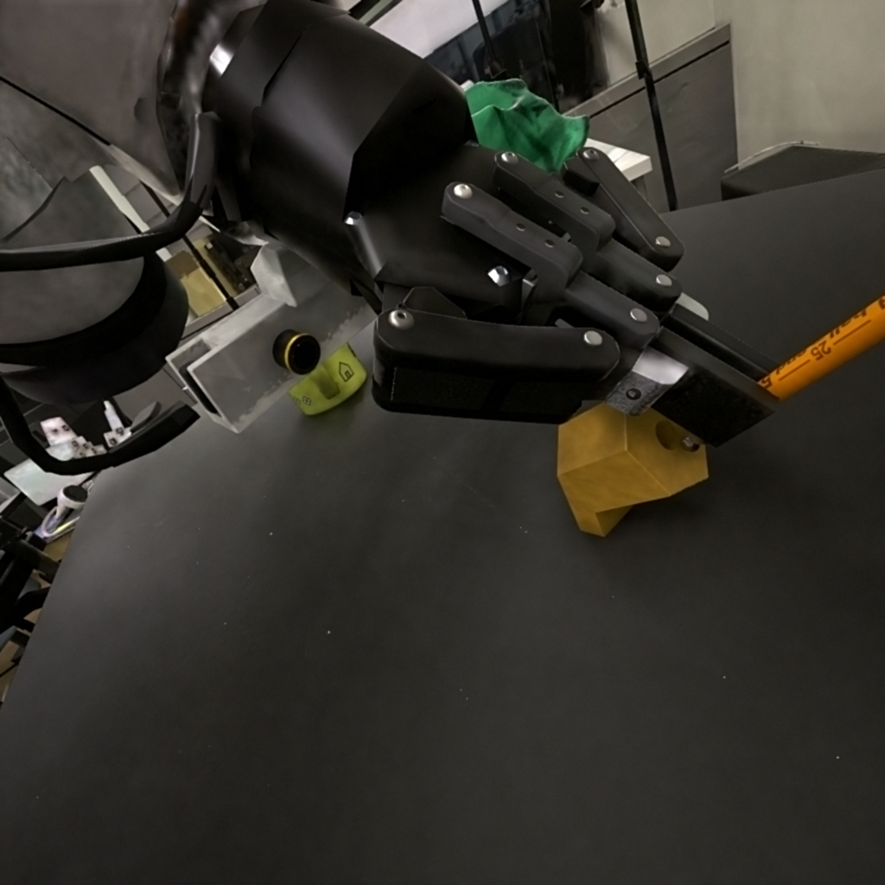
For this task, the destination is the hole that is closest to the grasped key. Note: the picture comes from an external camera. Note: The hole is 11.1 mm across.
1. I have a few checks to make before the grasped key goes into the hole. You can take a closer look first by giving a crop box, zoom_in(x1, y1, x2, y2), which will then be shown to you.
zoom_in(620, 410, 720, 510)
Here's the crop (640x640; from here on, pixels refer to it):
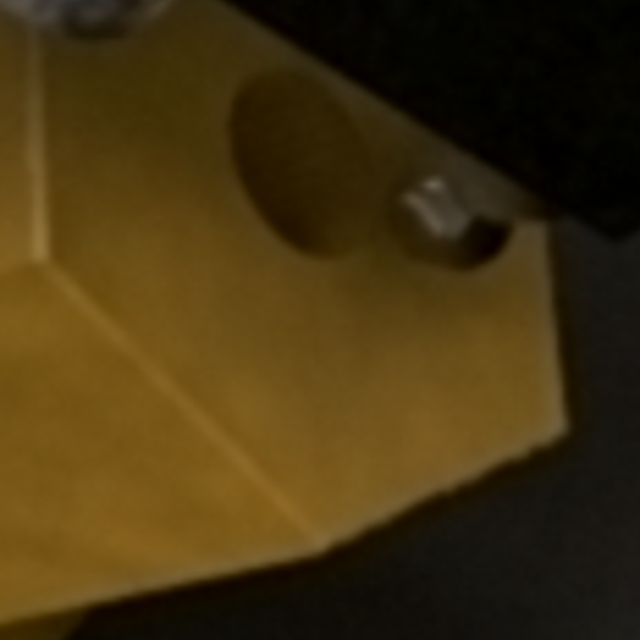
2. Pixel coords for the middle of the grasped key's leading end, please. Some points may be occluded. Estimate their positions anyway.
[421, 230]
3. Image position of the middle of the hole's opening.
[304, 163]
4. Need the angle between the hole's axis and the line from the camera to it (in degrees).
55
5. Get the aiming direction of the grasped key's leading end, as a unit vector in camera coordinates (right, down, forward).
[-0.21, 0.46, 0.86]
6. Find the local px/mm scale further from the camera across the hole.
11.9
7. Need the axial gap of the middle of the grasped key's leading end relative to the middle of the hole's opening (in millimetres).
3
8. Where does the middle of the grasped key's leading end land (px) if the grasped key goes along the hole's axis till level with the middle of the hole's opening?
[379, 244]
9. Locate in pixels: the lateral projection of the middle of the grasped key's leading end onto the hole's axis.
[344, 148]
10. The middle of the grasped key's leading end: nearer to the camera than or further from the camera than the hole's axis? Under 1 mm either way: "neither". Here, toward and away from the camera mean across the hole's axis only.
Further
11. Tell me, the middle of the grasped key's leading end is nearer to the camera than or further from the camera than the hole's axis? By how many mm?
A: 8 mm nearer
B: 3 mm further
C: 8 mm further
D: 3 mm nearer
B
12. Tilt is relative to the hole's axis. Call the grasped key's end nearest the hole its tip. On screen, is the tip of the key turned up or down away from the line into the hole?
down
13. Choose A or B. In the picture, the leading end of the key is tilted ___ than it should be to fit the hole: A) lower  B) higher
A
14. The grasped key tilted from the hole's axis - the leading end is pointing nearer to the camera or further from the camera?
Further
